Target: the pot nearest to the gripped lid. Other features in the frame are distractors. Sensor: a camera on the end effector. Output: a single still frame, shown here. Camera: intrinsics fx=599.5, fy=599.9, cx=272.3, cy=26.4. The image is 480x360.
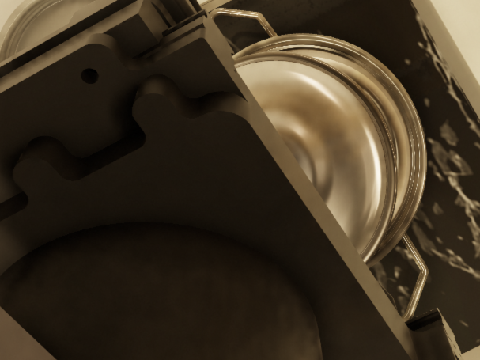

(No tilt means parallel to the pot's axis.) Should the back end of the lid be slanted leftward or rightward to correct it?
It should be slanted rightward.

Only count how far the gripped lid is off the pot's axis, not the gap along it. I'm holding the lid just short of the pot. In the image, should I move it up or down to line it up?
up

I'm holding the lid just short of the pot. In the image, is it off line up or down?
down

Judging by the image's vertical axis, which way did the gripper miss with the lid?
Down

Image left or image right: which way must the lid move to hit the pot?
Image right

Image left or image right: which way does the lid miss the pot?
Image left
